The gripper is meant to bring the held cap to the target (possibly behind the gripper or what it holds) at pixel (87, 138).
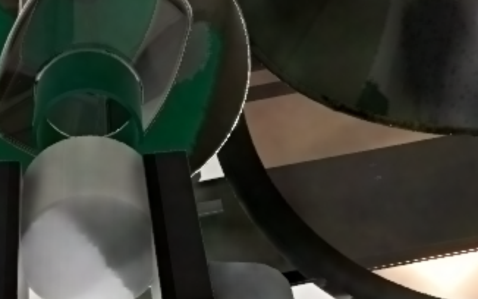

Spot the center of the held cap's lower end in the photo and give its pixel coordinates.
[89, 194]
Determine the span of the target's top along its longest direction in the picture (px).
113 px
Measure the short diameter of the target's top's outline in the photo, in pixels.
97 px
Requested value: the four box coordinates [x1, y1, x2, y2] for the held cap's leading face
[20, 135, 157, 249]
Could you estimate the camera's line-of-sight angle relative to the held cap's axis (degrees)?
33.0 degrees
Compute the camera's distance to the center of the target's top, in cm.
19.8 cm
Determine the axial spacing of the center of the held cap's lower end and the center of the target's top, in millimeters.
14 mm
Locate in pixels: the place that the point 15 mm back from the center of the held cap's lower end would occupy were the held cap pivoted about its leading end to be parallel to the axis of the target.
[89, 244]
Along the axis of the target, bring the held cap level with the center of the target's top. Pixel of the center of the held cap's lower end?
[89, 154]
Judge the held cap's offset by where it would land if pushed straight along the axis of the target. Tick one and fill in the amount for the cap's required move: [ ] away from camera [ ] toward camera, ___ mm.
Toward camera, 3 mm
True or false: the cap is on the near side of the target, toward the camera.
False
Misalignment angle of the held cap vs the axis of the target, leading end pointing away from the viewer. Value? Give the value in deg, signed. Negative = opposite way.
-1.0
